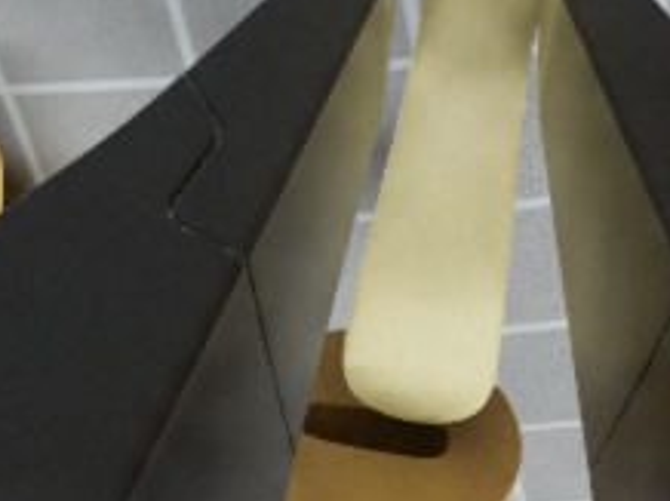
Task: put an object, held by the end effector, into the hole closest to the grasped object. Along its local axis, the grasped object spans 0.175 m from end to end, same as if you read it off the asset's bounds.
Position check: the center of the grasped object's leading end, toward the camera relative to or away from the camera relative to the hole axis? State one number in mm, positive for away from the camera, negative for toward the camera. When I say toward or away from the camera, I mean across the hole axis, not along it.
1.9
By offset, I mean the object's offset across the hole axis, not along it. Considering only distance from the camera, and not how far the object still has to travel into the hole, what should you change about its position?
Move it closer to the camera
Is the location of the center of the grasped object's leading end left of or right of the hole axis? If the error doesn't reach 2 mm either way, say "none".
Right
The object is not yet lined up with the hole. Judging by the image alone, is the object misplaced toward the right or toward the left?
Toward the right
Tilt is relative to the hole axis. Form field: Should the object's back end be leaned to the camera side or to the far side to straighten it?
The back end should be leaned 8° to the far side.
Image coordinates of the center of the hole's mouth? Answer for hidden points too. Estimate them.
(372, 429)
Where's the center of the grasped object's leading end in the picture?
(411, 414)
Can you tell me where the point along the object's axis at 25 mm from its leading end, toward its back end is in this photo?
(425, 326)
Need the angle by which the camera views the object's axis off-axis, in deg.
31
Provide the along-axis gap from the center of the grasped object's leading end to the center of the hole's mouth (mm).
2.7
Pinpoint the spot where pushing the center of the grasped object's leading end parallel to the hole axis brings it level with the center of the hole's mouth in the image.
(410, 425)
